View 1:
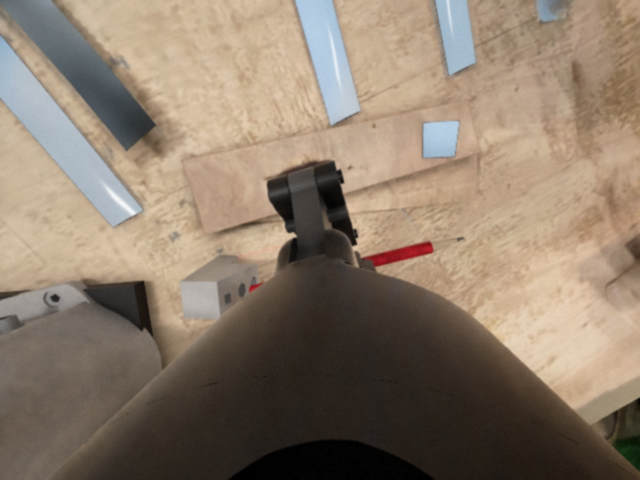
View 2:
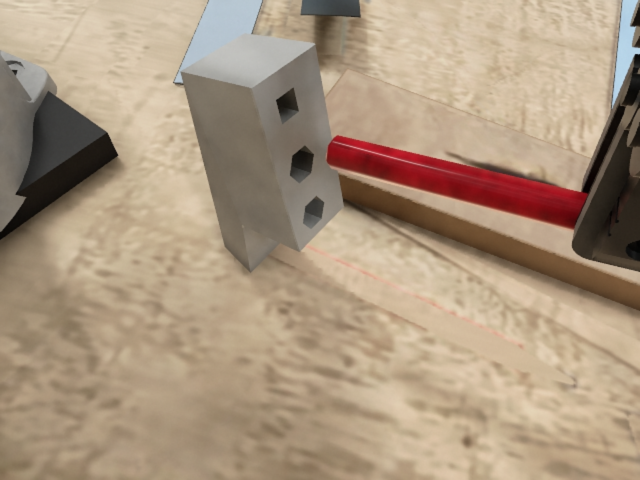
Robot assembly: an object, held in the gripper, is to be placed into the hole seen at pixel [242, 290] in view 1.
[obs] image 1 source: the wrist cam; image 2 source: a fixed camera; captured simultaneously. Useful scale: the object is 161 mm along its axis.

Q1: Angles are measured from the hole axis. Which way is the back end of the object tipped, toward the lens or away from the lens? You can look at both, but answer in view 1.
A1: Away from the lens

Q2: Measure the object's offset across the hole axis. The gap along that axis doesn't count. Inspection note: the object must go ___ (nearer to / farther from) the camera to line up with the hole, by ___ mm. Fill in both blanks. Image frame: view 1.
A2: Farther from, 7.6 mm

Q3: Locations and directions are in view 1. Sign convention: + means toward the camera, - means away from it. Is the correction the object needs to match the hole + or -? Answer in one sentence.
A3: The correction is -.

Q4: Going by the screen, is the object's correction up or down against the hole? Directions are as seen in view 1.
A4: The correction is up on the screen.

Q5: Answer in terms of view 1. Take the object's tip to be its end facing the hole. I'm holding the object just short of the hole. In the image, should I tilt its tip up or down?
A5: Up
